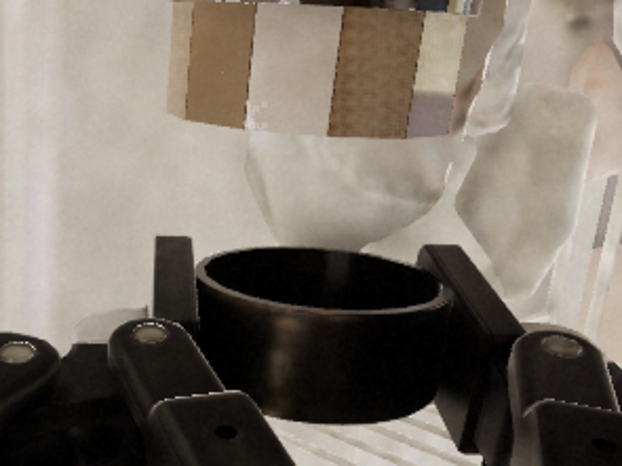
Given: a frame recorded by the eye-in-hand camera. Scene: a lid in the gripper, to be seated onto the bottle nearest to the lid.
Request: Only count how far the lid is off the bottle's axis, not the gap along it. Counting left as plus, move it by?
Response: 5 mm
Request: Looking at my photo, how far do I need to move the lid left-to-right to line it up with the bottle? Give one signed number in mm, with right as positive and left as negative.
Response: -5 mm
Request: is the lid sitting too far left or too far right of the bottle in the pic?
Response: too far right
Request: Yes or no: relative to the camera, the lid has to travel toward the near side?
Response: Yes
